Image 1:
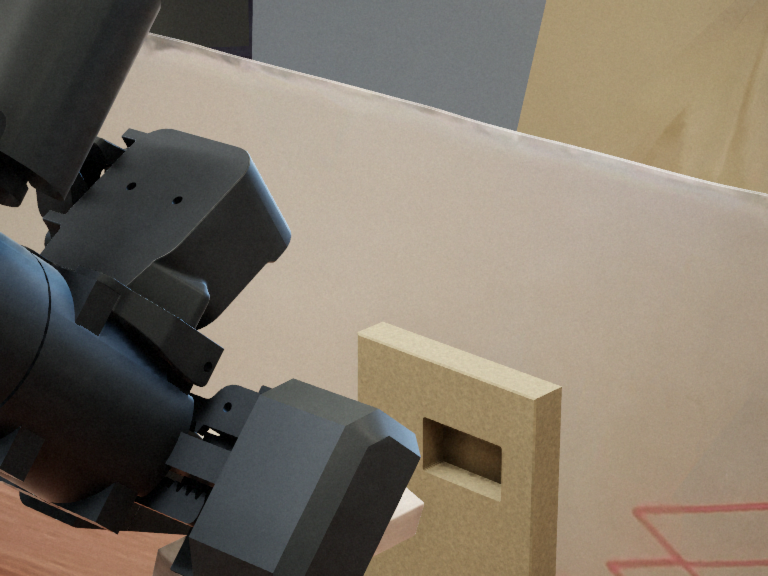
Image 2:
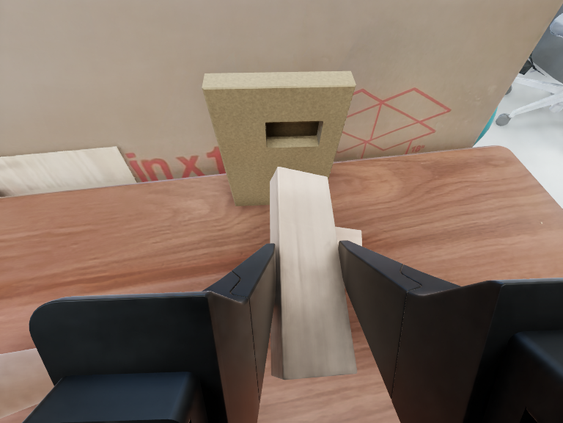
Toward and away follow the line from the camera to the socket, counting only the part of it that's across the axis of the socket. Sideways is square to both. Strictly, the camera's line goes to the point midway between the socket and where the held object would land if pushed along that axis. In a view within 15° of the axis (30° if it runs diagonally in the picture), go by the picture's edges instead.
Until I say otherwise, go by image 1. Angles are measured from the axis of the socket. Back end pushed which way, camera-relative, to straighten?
Toward the camera.
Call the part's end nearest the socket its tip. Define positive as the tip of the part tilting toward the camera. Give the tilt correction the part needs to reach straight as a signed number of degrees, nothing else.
-2
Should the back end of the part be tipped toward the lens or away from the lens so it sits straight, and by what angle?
Toward the lens, 2°
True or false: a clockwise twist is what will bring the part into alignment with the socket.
False
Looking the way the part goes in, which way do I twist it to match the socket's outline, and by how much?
Counterclockwise, 19°
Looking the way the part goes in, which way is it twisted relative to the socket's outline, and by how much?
Clockwise, 19°
